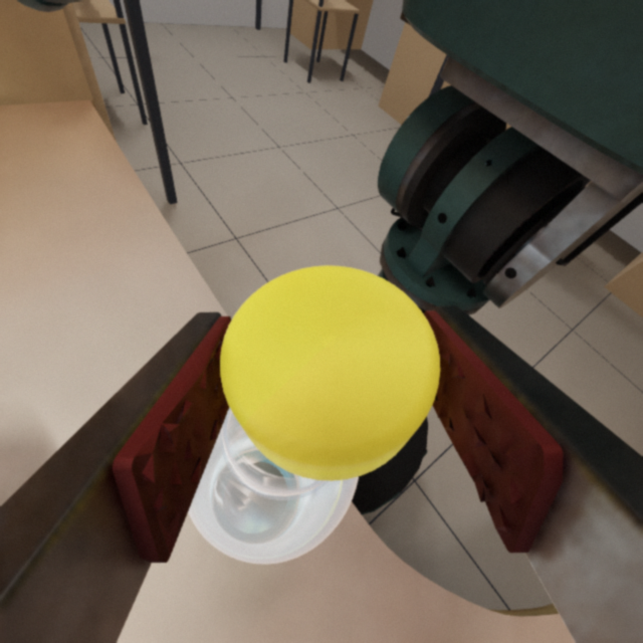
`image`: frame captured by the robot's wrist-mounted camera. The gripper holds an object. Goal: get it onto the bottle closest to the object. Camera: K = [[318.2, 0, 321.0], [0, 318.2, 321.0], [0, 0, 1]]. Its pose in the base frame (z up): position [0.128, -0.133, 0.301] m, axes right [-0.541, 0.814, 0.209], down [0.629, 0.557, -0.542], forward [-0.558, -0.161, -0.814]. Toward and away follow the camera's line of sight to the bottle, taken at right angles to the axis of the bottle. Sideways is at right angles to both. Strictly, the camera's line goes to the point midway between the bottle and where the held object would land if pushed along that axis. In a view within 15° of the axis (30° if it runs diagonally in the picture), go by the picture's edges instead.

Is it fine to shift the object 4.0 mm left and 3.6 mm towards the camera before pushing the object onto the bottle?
No. Tilt the object's upper end 10.8 deg right and 5.9 deg away from the camera, pivoting on its lower end. Then make that move, and push it straight on.

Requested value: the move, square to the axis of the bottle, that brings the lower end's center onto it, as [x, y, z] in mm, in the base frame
[4.2, -3.4, 0.0]

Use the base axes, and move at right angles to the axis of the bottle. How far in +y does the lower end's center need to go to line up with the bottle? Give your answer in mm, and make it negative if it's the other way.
-3.4

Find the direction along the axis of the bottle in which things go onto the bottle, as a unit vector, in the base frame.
[0.00, 0.00, -1.00]

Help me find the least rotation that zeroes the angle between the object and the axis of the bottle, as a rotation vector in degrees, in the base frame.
[-10, -7, 0]
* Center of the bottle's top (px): (294, 409)
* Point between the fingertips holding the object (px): (328, 346)
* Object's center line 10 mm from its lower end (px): (329, 360)
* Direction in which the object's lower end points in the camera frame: [0.00, 0.54, 0.84]

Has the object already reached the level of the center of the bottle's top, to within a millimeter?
No
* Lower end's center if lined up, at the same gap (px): (305, 385)
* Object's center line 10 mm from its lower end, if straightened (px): (340, 360)
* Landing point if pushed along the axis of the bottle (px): (314, 405)
